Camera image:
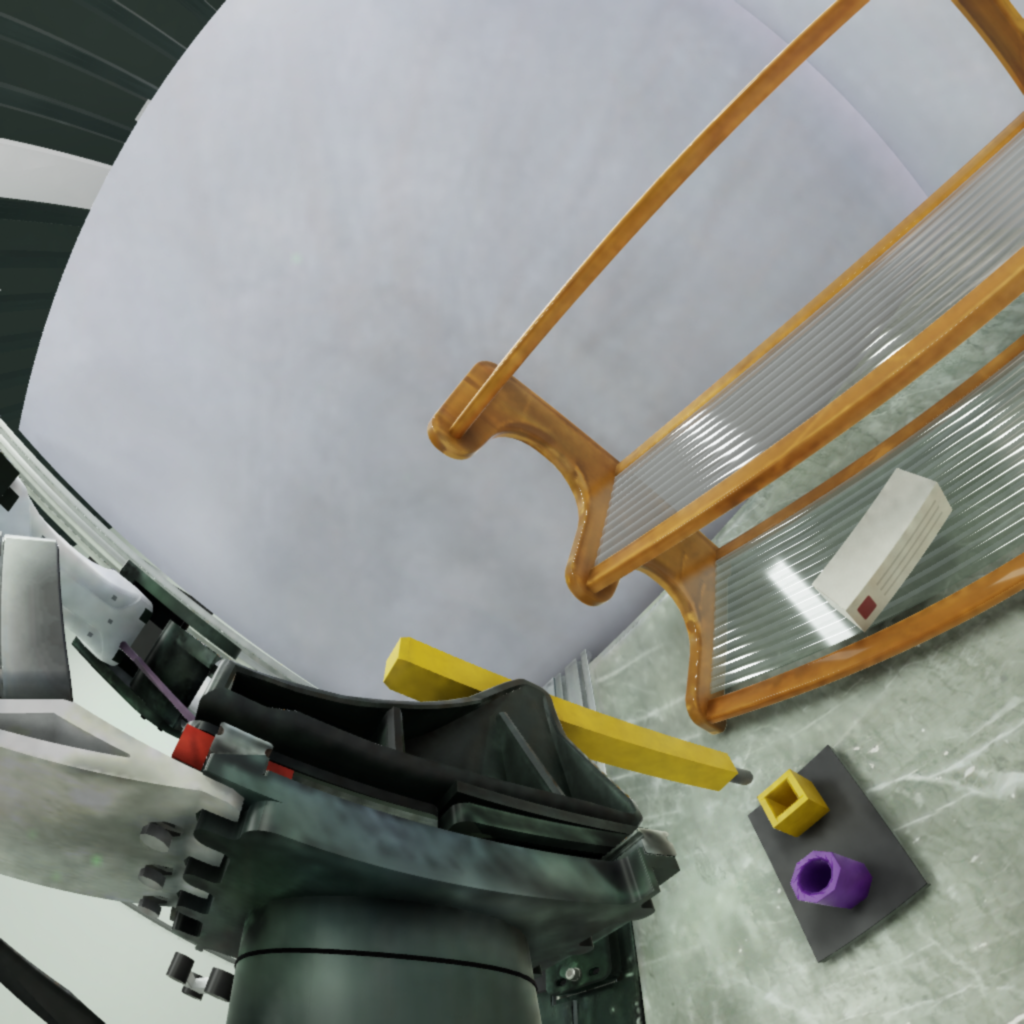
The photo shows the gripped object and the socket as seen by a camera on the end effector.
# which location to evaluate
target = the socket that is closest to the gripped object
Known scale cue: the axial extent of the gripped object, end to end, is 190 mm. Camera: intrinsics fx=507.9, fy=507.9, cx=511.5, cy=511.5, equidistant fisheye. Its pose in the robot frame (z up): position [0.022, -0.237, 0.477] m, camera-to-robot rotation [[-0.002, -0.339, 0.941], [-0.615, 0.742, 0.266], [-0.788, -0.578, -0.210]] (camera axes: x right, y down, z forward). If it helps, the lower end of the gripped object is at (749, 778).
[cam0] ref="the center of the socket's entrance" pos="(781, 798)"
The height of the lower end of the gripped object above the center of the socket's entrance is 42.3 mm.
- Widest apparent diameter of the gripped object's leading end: 13 px
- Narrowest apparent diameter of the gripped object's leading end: 10 px
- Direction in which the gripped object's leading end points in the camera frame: [0.85, 0.45, 0.28]
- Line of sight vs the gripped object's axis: 38°
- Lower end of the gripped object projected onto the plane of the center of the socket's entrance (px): (787, 798)
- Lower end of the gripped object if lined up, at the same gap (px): (742, 778)
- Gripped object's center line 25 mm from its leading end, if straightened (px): (721, 764)
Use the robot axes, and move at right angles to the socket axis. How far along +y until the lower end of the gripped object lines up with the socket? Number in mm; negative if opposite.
3.0
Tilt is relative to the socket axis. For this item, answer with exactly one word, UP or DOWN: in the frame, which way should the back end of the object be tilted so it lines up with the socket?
UP
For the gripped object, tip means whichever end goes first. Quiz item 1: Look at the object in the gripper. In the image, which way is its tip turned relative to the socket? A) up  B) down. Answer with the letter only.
A
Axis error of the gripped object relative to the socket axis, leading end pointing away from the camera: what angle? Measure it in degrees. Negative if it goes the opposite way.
2
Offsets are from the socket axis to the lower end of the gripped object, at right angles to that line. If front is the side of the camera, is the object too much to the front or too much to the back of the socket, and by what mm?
Too much to the front, 3.9 mm.
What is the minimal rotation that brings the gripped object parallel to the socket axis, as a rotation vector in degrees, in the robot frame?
[6, 6, 0]
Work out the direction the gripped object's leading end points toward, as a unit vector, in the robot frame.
[0.10, -0.11, -0.99]
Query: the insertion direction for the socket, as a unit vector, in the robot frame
[0.00, 0.00, -1.00]
